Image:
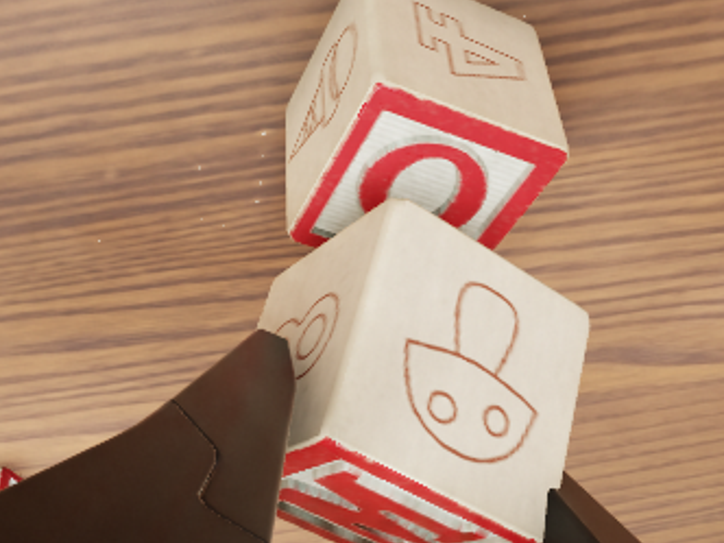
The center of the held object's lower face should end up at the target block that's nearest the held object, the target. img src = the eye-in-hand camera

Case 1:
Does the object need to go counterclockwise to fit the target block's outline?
Yes
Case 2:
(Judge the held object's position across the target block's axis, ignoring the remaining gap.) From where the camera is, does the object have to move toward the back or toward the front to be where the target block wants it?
back
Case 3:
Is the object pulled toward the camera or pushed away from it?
pulled
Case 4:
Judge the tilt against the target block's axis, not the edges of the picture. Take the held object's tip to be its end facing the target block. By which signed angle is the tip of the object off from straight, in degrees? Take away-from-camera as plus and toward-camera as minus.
-10°
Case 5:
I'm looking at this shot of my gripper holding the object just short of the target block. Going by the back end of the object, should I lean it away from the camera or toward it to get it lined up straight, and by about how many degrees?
Toward the camera, 10°
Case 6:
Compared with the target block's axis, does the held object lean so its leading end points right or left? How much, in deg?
19° right
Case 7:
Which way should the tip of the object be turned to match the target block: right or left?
Left
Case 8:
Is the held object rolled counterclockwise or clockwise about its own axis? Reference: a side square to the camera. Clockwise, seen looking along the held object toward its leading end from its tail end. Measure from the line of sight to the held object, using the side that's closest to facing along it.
Clockwise
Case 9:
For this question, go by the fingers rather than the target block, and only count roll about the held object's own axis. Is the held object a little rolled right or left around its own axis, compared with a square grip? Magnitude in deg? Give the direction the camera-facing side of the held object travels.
10° right
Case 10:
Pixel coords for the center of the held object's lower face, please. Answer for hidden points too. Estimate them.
(424, 295)
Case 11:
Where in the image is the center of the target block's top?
(423, 199)
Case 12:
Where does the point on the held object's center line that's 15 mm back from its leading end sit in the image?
(396, 400)
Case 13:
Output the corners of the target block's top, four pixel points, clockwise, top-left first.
(375, 77), (576, 153), (461, 295), (282, 241)
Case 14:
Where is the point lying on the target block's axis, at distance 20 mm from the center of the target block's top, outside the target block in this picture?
(437, 305)
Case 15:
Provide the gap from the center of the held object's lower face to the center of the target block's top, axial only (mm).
20.0
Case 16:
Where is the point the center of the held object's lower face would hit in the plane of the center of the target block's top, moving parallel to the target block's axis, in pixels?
(411, 188)
